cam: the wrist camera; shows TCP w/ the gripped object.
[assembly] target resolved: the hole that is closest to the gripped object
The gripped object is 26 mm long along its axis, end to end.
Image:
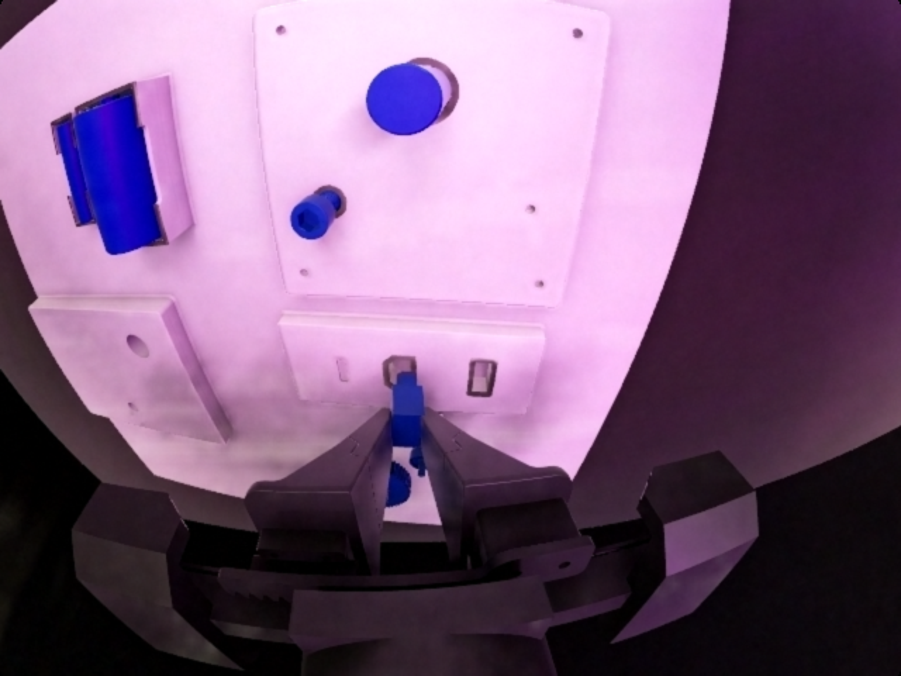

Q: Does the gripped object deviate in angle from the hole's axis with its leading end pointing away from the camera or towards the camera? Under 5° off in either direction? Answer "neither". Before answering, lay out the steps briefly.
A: Leading end at (404, 384)
20 mm back along its center line: (405, 419)
If it were straight, that would be at (398, 420)
The difference has a component of 1.0 px towards the camera
At about 1.52 px/mm, that's 1.0 / 1.52 = 0.7 mm
Its rear end leans asin(0.7 / 20) = 2° that way, so its leading end points away from the camera
So: neither
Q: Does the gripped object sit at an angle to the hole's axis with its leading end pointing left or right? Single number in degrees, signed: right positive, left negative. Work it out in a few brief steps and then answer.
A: Leading end at (404, 384)
20 mm back along its center line: (405, 419)
If it were straight, that would be at (398, 420)
The difference has a component of 7.1 px right
At about 2.47 px/mm, that's 7.1 / 2.47 = 2.9 mm
Its rear end leans asin(2.9 / 20) = 8° that way, so its leading end points left
So: -8
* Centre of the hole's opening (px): (399, 374)
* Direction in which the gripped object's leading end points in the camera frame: [-0.12, -0.62, 0.78]
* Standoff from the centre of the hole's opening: 6.4 mm
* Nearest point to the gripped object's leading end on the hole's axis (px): (397, 384)
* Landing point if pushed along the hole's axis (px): (406, 374)
